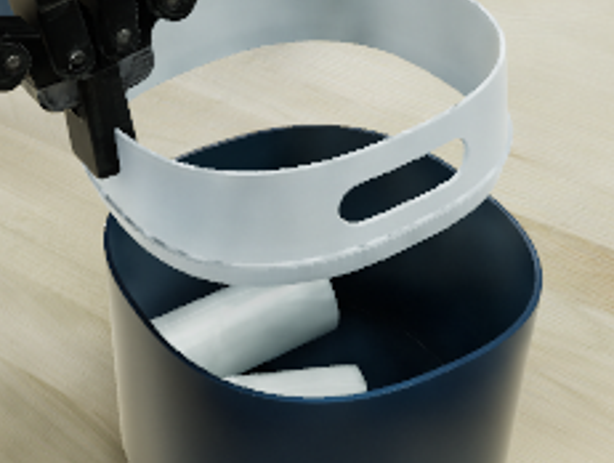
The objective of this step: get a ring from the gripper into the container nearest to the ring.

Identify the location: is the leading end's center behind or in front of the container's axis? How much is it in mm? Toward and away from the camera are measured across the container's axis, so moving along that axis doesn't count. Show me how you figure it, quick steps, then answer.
Leading end at [288, 146], container at [315, 242]
Gap along the axis ≈ 25.9 mm
Pushed straight in, it lands at [286, 208]
Its miss has a component of 32.9 px away from the viewer
Scale that way ≈ 1.83 px/mm
Offset = 32.9 / 1.83 = 18.0 mm
Final answer: 18.0 mm behind

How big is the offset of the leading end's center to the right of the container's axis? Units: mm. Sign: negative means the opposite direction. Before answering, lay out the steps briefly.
Leading end at [288, 146], container at [315, 242]
Gap along the axis ≈ 25.9 mm
Pushed straight in, it lands at [286, 208]
Its miss has a component of 30.6 px to the left
Scale that way ≈ 2.97 px/mm
Offset = 30.6 / 2.97 = 10.3 mm
Final answer: -10.3

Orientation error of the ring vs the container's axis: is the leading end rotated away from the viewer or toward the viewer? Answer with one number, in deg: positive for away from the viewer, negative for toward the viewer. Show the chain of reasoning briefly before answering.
Leading end at [288, 146]
30 mm back along its center line: [281, 71]
If it were straight, that would be at [290, 69]
The difference has a component of 1.2 px toward the viewer
At about 1.59 px/mm, that's 1.2 / 1.59 = 0.8 mm
Its upper end leans asin(0.8 / 30) = 2° that way, so its leading end points away from the viewer
Final answer: 2

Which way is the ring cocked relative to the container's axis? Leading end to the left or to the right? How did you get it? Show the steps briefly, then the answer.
Leading end at [288, 146]
30 mm back along its center line: [281, 71]
If it were straight, that would be at [290, 69]
The difference has a component of 9.4 px to the left
At about 3.13 px/mm, that's 9.4 / 3.13 = 3.0 mm
Its upper end leans asin(3.0 / 30) = 6° that way, so its leading end points to the right
Final answer: Right
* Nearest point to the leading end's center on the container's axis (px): [318, 179]
